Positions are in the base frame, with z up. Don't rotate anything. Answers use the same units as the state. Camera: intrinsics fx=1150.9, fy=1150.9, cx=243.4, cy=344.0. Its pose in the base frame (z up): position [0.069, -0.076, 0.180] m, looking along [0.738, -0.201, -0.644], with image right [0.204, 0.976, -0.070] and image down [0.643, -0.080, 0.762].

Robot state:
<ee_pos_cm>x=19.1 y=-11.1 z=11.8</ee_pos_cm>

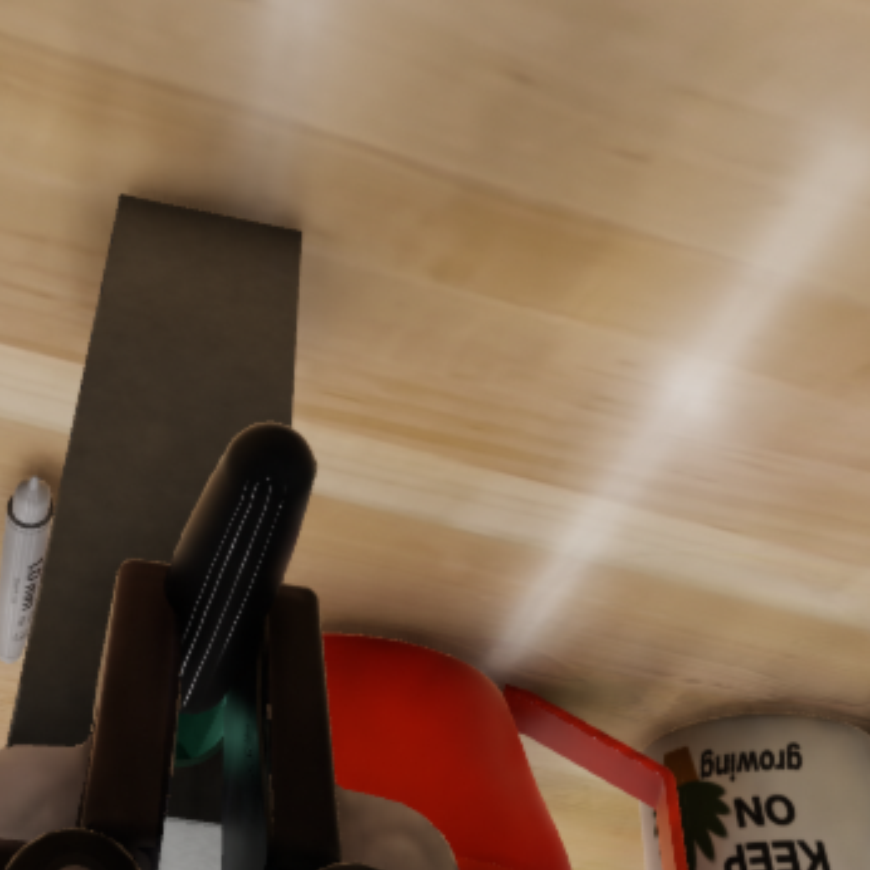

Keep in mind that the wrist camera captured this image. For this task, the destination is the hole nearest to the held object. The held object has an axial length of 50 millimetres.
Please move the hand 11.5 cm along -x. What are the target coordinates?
x=7.6 y=-11.1 z=11.8
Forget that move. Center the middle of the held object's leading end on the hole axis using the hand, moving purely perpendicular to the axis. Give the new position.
x=19.1 y=-11.1 z=11.8
